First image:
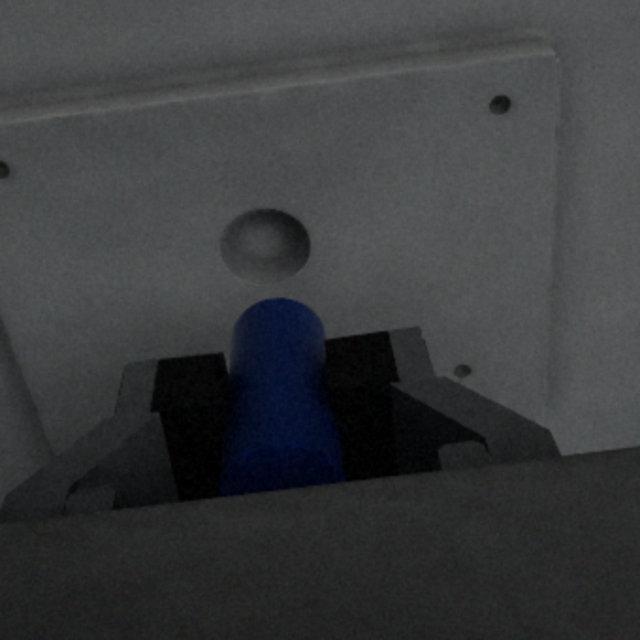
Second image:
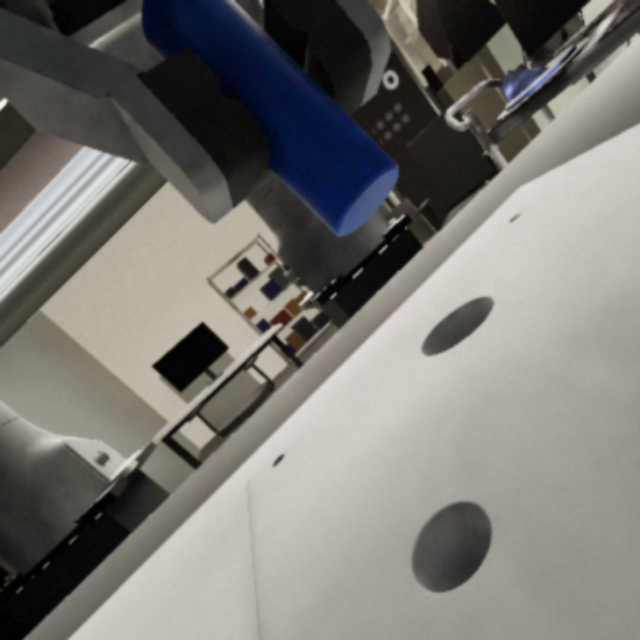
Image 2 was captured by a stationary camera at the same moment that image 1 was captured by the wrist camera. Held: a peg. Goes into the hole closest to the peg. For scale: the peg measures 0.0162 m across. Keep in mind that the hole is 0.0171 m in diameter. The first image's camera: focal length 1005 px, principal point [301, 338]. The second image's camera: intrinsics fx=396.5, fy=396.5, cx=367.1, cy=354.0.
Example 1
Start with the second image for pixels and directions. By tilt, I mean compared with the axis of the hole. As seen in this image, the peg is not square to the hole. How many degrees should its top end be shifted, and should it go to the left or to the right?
5.6 degrees, to the right
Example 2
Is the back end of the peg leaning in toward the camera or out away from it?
away
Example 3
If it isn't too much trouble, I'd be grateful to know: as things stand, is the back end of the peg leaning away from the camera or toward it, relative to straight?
Away
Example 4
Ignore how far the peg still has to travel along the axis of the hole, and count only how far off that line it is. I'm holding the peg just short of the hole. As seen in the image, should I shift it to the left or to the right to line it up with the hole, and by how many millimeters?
To the left, 1.7 mm
